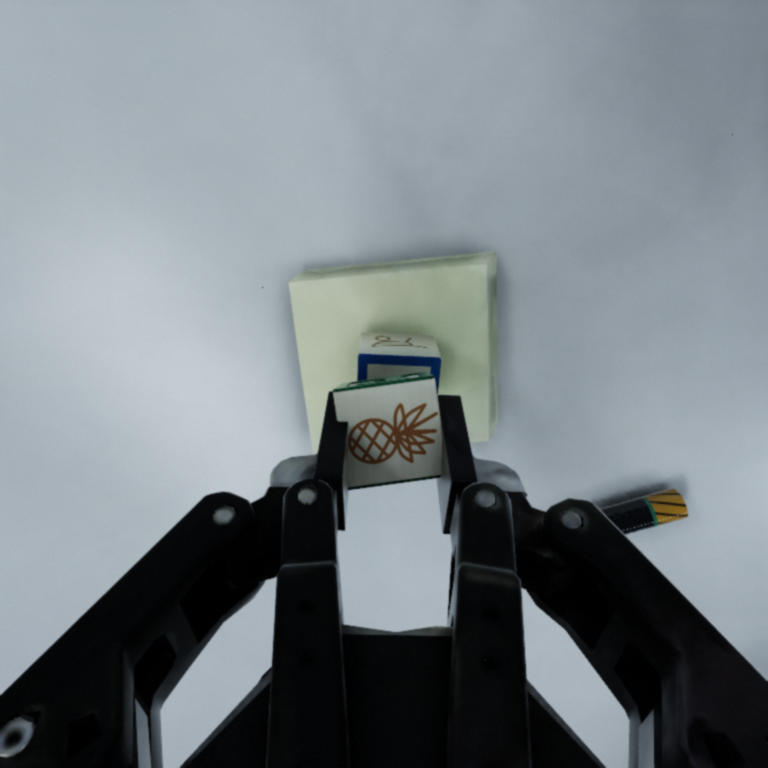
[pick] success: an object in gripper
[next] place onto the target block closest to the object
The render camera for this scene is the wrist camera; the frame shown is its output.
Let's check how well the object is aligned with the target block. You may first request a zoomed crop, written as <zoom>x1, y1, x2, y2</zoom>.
<zoom>250, 300, 490, 540</zoom>
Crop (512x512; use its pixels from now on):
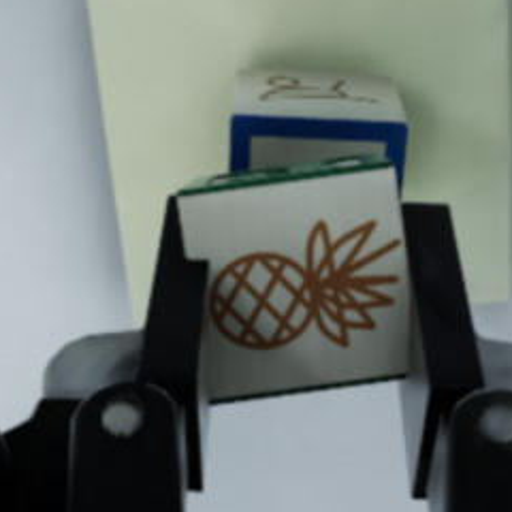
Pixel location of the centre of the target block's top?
[314, 201]
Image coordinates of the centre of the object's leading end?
[298, 255]
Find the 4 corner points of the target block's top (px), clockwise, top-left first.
[229, 114], [409, 122], [394, 283], [225, 276]
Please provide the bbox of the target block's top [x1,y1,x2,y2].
[225, 114, 409, 283]
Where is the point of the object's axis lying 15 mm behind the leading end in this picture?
[299, 268]
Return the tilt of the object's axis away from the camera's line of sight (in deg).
8
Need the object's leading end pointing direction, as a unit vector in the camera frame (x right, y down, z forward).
[0.00, -0.06, 1.00]
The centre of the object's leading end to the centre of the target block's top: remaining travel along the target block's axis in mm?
10.3 mm
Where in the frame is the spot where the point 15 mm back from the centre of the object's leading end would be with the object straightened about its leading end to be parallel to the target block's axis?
[299, 299]
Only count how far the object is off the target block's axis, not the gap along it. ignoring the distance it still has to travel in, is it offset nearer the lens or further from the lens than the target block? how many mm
further from the lens, 4.9 mm
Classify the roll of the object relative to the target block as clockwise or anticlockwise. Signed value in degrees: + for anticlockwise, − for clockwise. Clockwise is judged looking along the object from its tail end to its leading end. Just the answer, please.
11
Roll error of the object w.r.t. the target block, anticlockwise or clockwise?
anticlockwise
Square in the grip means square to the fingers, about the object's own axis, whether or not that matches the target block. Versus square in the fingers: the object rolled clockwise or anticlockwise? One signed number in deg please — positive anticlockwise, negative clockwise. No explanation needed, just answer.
9
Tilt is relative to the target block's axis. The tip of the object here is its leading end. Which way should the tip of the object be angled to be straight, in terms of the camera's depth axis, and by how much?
Toward the camera, 18°
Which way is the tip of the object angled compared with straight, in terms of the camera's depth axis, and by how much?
Away from the camera, 18°
